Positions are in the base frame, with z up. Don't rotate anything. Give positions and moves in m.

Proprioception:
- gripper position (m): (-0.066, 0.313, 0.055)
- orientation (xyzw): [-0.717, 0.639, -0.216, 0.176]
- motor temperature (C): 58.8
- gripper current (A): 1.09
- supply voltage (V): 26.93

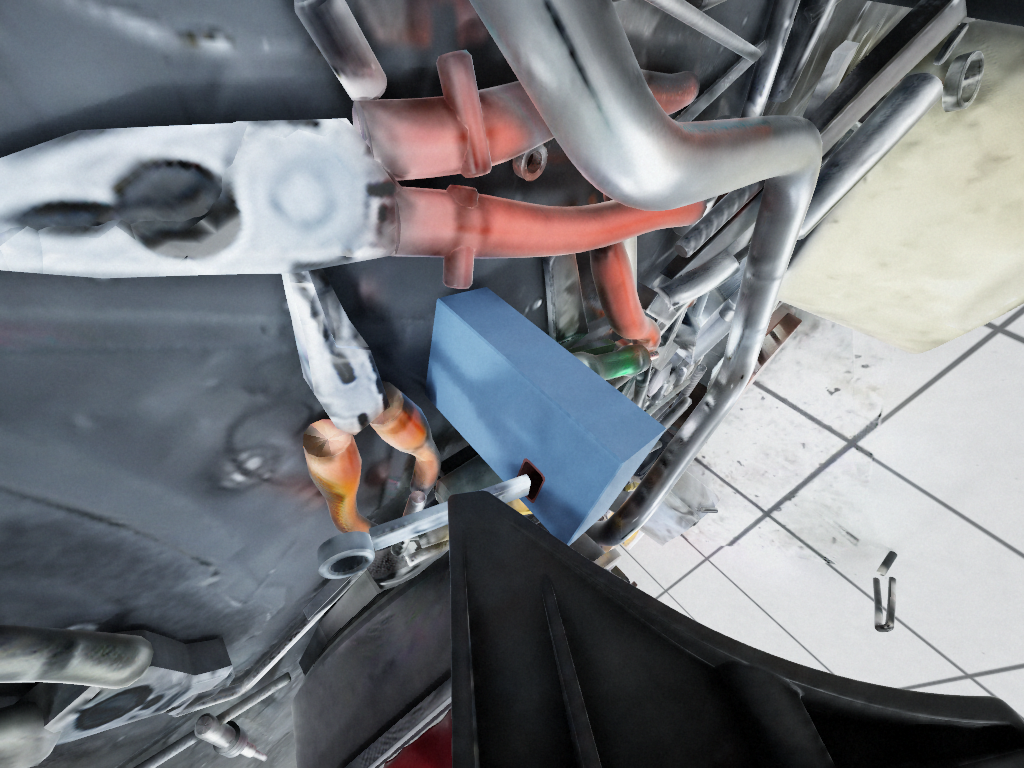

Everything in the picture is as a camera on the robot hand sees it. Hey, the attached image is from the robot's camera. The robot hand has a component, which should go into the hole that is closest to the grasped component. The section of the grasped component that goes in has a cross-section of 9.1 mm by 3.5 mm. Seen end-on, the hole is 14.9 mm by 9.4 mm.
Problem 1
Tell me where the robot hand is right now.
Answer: (-0.066, 0.313, 0.055)
